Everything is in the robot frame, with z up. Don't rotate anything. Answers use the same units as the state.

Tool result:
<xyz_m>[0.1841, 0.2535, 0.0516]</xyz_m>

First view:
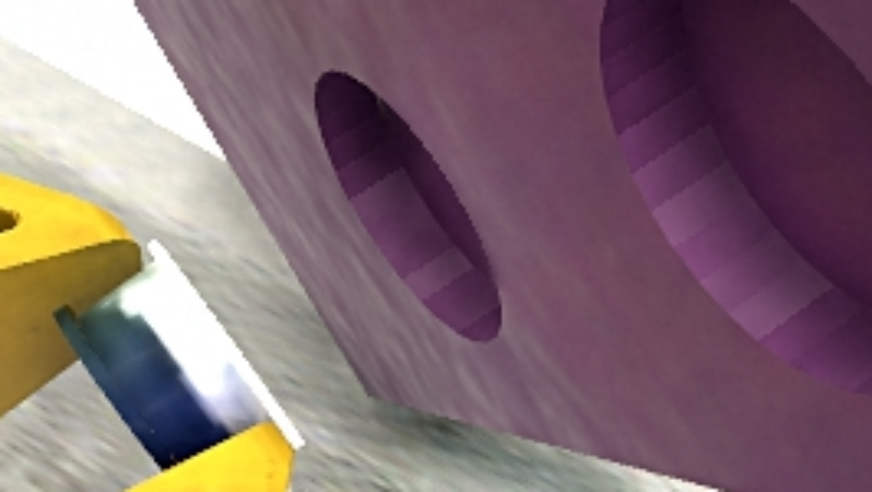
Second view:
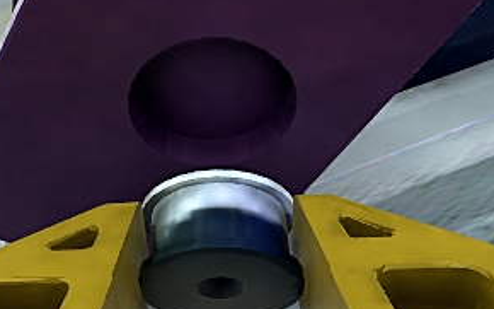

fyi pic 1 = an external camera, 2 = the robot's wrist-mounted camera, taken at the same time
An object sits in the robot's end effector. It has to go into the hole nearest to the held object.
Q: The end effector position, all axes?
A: [0.1841, 0.2535, 0.0516]
